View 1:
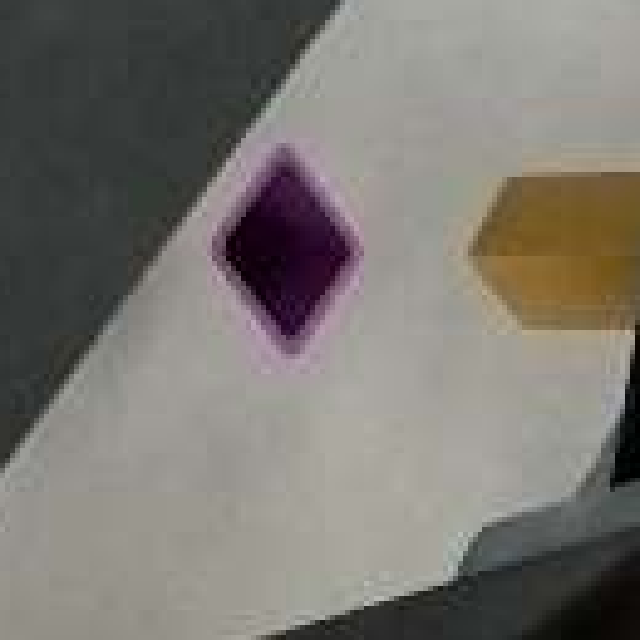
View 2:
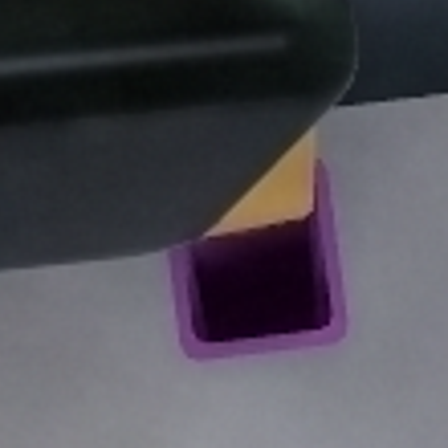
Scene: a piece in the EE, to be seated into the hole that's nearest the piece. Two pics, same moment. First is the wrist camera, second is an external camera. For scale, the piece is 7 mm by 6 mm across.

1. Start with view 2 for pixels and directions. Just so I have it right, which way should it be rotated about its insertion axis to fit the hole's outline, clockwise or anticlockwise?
Clockwise

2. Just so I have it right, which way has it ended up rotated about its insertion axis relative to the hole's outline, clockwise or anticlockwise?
Anticlockwise

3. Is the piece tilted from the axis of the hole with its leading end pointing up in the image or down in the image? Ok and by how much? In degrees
0 deg

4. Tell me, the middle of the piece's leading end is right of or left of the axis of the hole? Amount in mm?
0.3 mm left
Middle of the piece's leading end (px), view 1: [519, 252]
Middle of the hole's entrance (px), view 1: [287, 250]
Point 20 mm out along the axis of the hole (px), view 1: [527, 249]
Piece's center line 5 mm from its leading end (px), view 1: [584, 251]
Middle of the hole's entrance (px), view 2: [254, 258]
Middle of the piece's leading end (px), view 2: [236, 153]
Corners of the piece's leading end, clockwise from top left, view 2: [156, 93], [284, 67], [316, 214], [188, 240]
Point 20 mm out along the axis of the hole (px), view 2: [241, 151]
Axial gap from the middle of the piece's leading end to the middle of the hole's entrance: 19.6 mm
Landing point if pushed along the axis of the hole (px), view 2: [249, 257]
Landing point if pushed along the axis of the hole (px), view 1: [285, 252]

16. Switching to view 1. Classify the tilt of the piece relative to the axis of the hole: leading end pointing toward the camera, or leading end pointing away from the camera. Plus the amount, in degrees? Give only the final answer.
0 deg
